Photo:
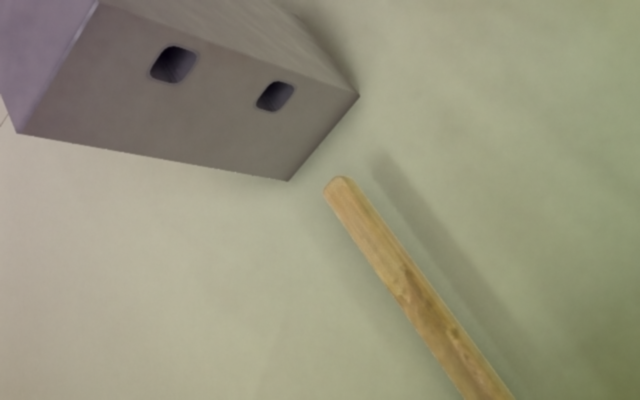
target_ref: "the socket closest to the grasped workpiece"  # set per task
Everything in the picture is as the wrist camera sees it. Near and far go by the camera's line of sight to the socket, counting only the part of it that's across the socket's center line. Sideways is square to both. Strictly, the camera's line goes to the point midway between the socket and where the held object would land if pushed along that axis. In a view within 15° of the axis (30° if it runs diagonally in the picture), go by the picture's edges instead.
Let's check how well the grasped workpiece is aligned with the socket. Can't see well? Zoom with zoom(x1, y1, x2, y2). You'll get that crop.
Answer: zoom(150, 40, 370, 260)
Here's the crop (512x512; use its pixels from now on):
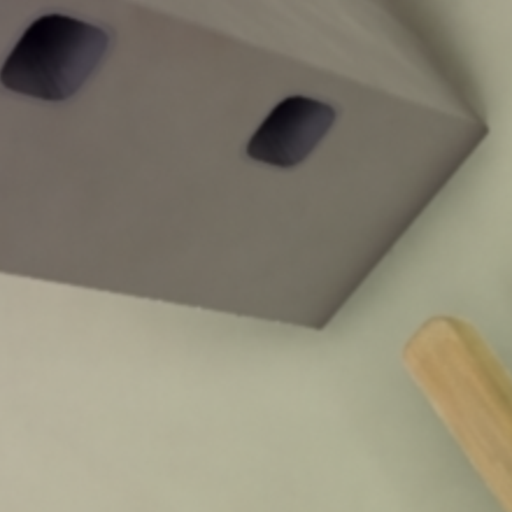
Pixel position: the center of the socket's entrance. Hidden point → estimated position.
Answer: [291, 132]
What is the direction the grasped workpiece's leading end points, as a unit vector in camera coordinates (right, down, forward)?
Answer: [-0.51, -0.73, 0.45]
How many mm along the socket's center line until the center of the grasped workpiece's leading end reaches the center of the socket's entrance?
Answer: 26.3 mm
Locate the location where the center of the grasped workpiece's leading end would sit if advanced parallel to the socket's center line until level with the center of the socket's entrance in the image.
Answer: [316, 168]
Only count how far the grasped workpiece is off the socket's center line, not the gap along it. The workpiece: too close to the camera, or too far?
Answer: Too far
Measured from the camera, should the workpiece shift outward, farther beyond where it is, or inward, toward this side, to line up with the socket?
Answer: Inward
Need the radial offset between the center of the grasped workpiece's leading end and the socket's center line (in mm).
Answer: 8.0 mm
